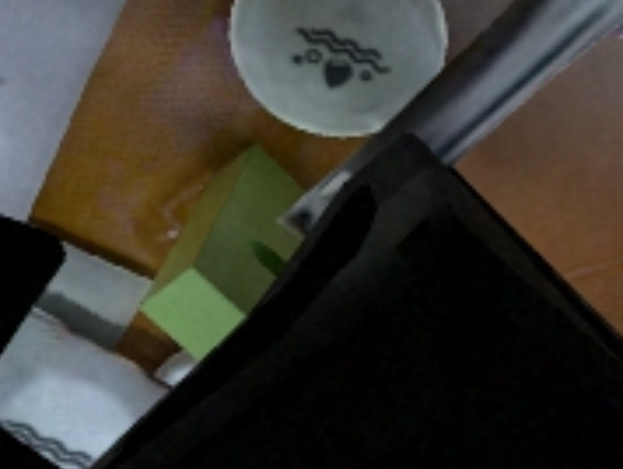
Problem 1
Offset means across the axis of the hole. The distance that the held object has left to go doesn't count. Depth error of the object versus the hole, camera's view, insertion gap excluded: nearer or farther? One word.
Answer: nearer

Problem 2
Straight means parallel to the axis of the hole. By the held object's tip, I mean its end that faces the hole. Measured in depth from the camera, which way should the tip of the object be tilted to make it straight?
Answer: Toward the camera

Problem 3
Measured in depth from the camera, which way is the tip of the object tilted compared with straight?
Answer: Away from the camera

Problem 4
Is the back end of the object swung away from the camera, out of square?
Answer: No

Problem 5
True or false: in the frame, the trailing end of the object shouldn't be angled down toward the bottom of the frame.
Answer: False

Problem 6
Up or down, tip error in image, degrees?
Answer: Down 6°

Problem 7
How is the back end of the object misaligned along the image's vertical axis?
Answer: Tilted up
